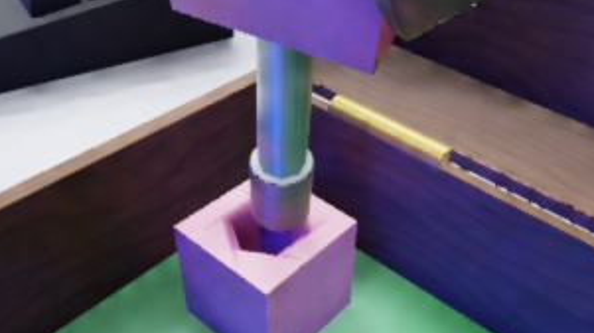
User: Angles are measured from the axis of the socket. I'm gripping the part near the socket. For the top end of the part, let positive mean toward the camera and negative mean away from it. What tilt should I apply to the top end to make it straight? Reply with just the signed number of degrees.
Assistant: -11

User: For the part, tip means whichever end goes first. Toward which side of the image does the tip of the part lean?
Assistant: Left

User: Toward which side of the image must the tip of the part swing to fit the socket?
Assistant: Right

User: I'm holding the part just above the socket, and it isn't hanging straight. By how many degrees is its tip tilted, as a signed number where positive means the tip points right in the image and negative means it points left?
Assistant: -2°

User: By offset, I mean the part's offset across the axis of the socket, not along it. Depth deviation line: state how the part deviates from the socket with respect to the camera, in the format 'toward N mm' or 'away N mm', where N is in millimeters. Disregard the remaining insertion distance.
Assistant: toward 1.5 mm

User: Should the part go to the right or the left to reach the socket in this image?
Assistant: The left

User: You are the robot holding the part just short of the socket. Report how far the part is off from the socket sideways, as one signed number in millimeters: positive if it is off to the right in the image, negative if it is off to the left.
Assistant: +2.7 mm

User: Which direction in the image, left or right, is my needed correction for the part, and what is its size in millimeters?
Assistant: Left, 2.7 mm
